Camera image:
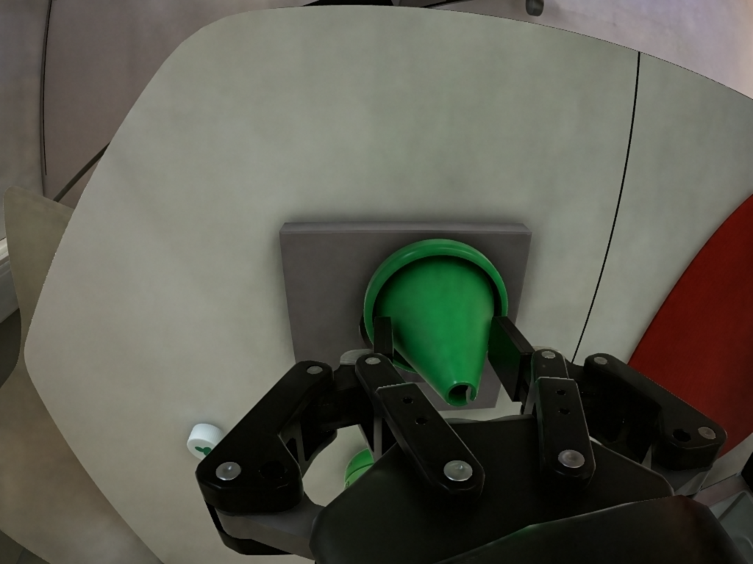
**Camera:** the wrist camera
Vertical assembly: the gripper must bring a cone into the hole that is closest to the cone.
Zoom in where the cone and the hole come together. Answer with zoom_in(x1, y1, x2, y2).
zoom_in(240, 100, 590, 450)
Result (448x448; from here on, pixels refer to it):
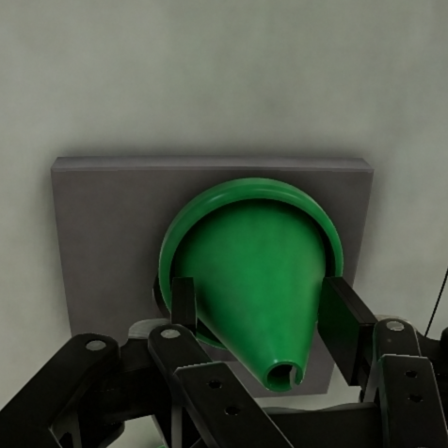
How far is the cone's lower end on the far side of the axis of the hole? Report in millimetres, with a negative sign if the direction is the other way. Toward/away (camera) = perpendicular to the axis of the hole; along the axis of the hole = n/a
-19
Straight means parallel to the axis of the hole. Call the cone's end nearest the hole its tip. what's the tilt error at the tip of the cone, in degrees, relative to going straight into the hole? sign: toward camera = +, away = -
-5°
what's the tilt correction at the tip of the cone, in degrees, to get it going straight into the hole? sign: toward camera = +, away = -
+5°
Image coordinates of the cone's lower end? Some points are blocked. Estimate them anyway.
(250, 264)
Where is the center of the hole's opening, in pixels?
(237, 298)
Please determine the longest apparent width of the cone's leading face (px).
179 px
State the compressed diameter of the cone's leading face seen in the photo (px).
159 px
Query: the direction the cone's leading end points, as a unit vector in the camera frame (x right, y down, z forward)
[0.00, -0.39, 0.92]
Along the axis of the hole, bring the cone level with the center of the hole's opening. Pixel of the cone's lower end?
(247, 256)
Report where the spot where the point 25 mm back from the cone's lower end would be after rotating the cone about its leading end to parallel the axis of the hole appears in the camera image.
(260, 301)
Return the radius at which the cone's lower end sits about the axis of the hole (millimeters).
20 mm
